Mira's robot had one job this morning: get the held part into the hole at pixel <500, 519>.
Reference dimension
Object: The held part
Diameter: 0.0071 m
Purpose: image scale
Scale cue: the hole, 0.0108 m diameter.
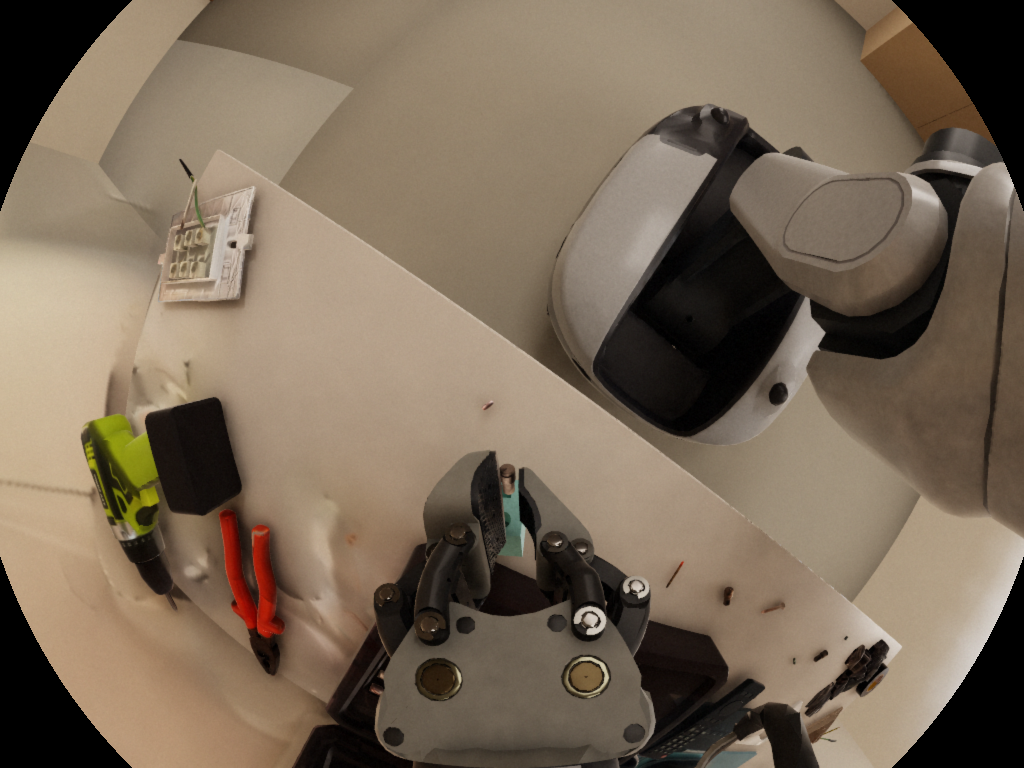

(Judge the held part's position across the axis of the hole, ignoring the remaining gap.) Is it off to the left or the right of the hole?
right

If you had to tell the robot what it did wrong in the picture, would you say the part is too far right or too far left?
I'd say it's too far right.

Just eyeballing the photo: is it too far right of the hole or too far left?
It's too far right.

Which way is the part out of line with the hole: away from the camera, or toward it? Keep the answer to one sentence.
It is out of line away from the camera.
